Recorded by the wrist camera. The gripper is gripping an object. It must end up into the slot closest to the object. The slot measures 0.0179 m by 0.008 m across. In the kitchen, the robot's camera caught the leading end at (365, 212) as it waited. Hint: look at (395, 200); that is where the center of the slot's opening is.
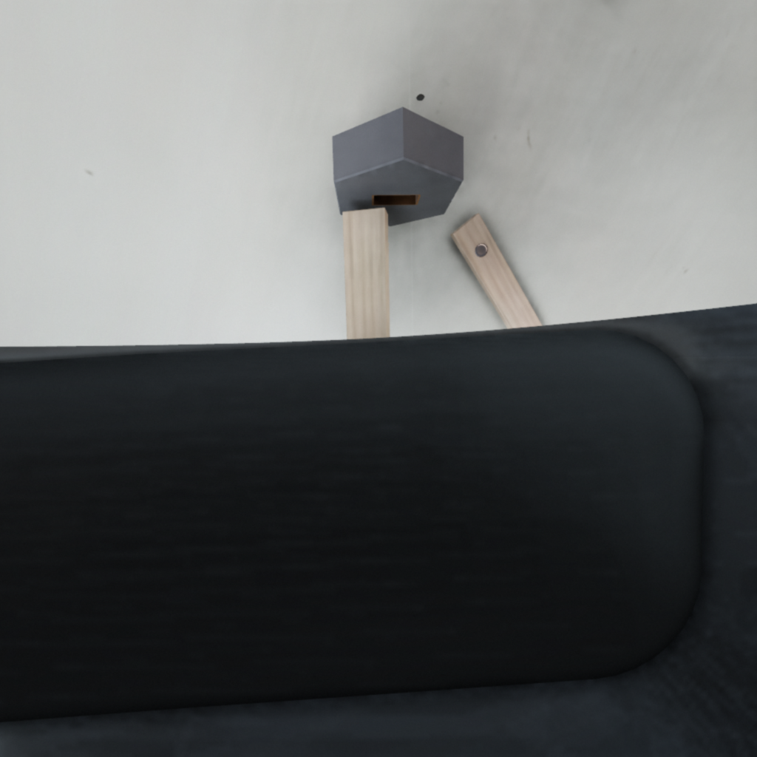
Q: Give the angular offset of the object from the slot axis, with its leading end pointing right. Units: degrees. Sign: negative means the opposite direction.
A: 0

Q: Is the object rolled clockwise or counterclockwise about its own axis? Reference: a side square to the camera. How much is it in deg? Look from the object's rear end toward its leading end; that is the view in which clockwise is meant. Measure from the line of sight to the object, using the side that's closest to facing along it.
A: 13° counterclockwise

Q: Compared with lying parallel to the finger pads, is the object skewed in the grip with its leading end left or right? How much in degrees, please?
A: 1° right

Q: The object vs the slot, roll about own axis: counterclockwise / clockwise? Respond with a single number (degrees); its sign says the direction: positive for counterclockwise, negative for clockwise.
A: 14

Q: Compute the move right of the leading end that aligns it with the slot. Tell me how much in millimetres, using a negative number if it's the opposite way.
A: 12.3

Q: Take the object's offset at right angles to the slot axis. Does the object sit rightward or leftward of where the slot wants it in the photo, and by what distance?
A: Leftward, 12.3 mm

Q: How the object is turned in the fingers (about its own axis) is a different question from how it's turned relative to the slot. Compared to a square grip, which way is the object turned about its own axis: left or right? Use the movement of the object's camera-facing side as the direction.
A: Left

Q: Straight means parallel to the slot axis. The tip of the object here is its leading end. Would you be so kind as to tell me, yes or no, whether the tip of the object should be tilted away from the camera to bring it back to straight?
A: Yes

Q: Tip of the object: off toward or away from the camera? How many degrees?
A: Toward, 3°

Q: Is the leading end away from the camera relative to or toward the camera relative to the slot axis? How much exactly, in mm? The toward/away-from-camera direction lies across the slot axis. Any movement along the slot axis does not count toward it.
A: 4.3 mm toward

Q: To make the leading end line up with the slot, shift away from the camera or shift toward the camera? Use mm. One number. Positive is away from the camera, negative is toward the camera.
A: 4.3
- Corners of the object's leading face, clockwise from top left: (342, 211), (384, 206), (388, 213), (347, 217)
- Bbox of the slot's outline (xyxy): [373, 195, 418, 204]
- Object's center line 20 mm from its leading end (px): (366, 264)
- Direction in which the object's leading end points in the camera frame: [-0.02, -0.99, -0.14]
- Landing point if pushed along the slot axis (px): (365, 195)
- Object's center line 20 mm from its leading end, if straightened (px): (366, 263)
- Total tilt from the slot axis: 3°
